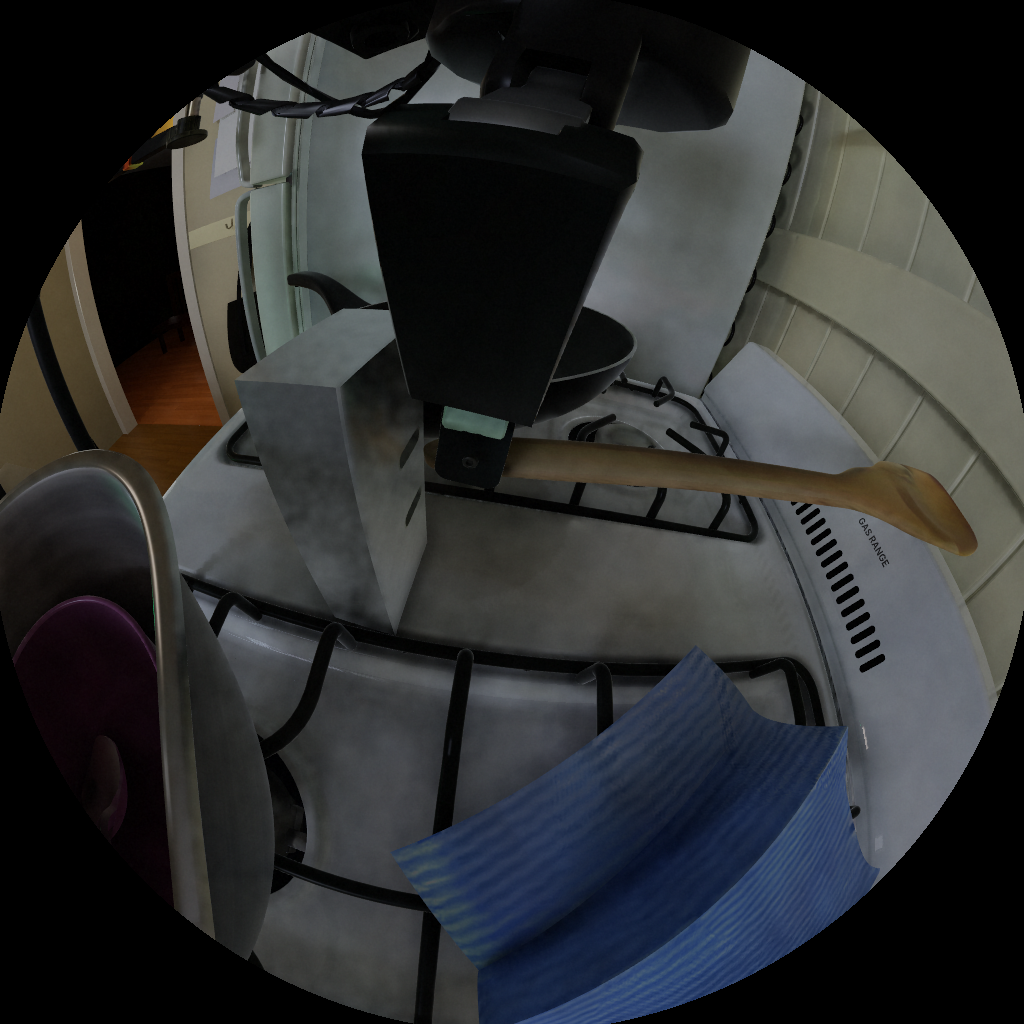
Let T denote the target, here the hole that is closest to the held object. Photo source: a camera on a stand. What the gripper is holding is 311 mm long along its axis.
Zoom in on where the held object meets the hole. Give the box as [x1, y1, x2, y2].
[340, 320, 590, 570]
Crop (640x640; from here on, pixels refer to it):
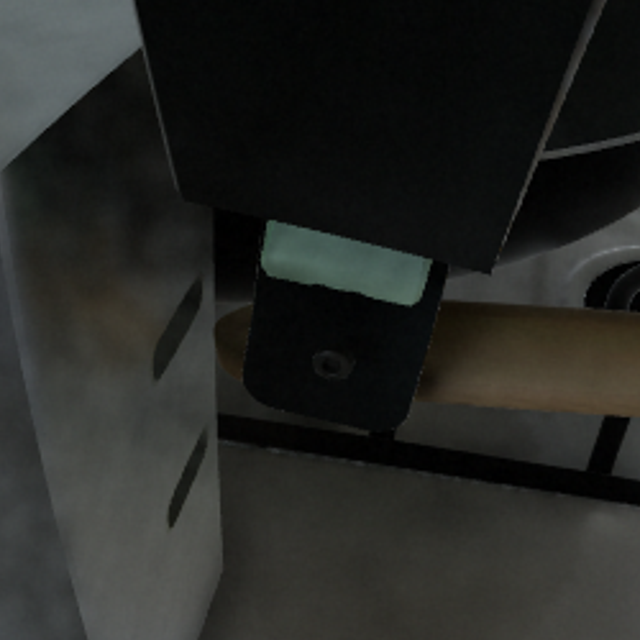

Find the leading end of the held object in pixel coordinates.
(218, 338)

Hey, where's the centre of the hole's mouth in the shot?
(178, 326)

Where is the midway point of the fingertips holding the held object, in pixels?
(347, 347)

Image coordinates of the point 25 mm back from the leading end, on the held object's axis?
(382, 344)

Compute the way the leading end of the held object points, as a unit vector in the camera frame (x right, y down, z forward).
[-0.99, -0.07, 0.12]

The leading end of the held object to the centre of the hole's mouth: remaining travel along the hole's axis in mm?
6.1 mm

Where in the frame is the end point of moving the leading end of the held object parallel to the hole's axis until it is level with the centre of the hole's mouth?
(180, 332)

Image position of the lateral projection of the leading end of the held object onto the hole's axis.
(217, 333)

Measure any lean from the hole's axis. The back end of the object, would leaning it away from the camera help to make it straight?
Yes

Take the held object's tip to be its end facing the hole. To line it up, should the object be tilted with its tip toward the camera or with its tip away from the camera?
Tilt it 7° with its tip toward the camera.

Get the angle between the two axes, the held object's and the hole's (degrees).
11
